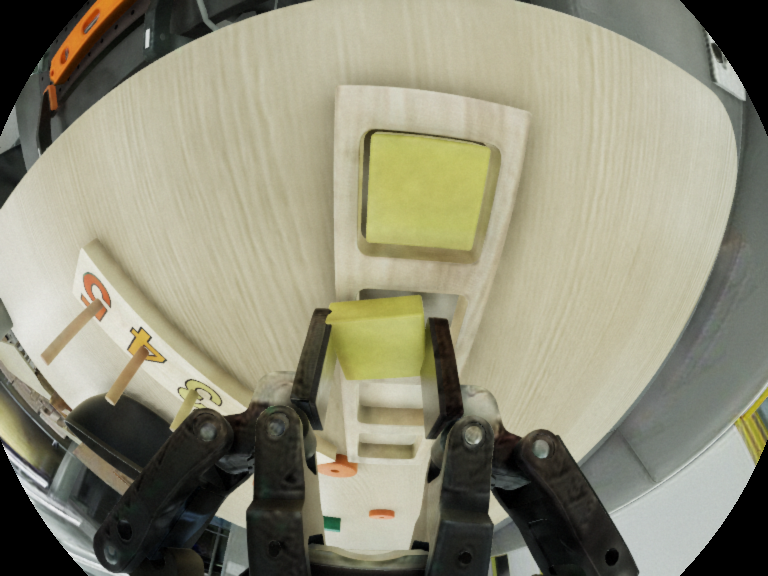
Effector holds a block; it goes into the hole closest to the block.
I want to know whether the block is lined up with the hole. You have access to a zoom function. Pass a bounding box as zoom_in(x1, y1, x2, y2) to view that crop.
zoom_in(180, 150, 520, 490)
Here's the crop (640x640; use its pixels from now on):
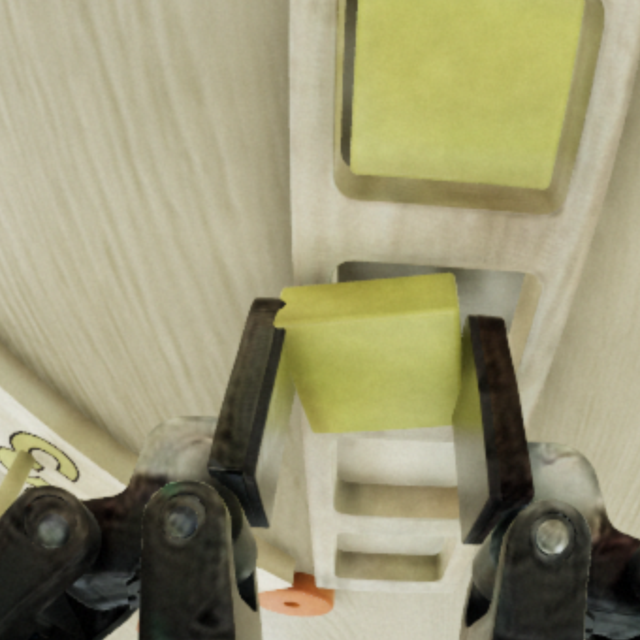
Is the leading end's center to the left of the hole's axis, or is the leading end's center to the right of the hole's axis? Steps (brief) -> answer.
Leading end at (378, 340), hole at (429, 346)
Gap along the axis ≈ 1.0 mm
Pushed straight in, it lands at (378, 337)
Its miss has a component of 51.3 px to the left
Scale that way ≈ 5.05 px/mm
Offset = 51.3 / 5.05 = 10.2 mm
So: Left
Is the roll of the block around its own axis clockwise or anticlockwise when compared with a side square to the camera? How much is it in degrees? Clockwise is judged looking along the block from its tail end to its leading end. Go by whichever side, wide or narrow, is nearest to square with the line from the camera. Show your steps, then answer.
Across its leading end, its midline runs from (300, 346) to (458, 333)
Square to the camera, that would run from (298, 336) to (457, 343)
So it's rolled about 10° anticlockwise
So: Anticlockwise, 10°
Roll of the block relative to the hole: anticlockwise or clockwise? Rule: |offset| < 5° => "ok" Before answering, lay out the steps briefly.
Across its leading end, its midline runs from (300, 346) to (458, 333)
Matched to the hole, that would run from (298, 334) to (457, 345)
So it's rolled about 12° anticlockwise
So: Anticlockwise
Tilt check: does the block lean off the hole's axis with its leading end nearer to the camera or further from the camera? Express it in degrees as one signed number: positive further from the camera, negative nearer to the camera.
-3
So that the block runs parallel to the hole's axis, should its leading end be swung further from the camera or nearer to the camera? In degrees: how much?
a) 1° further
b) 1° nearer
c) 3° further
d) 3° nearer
c
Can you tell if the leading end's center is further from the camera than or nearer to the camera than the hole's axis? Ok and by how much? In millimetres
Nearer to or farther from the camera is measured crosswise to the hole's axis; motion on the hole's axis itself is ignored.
Nearer, 2.8 mm
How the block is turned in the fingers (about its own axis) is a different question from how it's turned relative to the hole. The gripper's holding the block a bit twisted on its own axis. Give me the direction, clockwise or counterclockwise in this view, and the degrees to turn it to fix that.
Clockwise, 12°
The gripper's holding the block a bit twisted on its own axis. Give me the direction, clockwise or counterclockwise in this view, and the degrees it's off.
Counterclockwise, 12°
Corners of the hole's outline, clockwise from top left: (331, 259), (547, 274), (504, 412), (330, 403)
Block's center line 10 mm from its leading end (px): (376, 378)
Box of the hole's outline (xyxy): [330, 259, 547, 412]
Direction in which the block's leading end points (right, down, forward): [0.02, -0.59, 0.81]
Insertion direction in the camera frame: [0.02, -0.55, 0.84]
